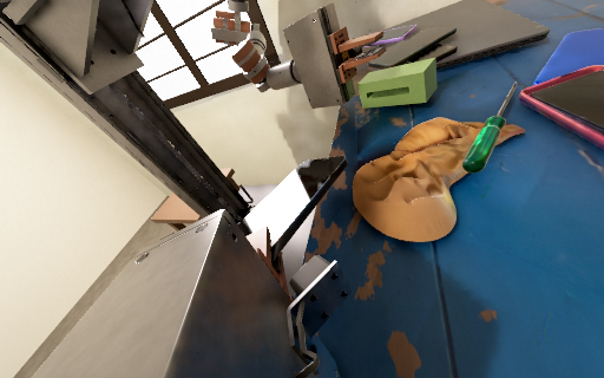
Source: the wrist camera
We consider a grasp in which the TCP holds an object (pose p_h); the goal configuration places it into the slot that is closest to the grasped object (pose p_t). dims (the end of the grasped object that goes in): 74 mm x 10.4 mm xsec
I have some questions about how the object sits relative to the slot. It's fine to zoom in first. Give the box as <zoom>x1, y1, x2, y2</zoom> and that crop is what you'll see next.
<zoom>230, 70, 470, 310</zoom>
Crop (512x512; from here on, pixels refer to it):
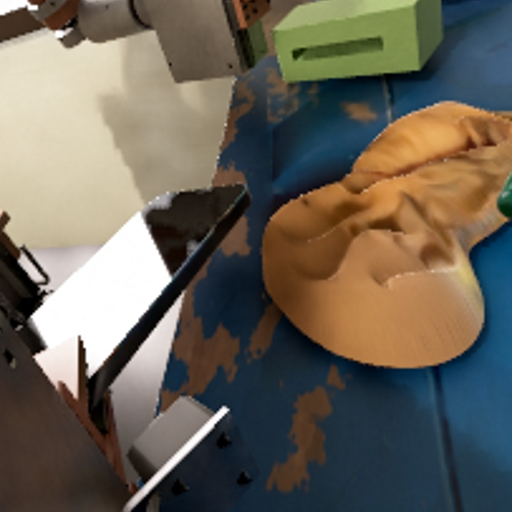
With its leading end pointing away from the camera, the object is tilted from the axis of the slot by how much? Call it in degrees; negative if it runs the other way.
15
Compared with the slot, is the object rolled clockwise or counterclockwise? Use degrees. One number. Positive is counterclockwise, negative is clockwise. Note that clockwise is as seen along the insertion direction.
6
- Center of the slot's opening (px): x=334, y=50
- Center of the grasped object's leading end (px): x=204, y=195
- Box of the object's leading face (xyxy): [164, 182, 250, 206]
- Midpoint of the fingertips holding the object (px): x=65, y=371
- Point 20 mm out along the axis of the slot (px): x=322, y=63
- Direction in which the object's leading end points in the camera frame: [0.54, -0.59, 0.61]
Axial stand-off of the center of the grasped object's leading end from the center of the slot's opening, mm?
Can't tell exactly at this size: probably 144 to 187 mm. A closer look would settle it.
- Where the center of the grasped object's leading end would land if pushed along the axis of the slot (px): x=334, y=50
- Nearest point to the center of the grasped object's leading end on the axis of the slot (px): x=204, y=194
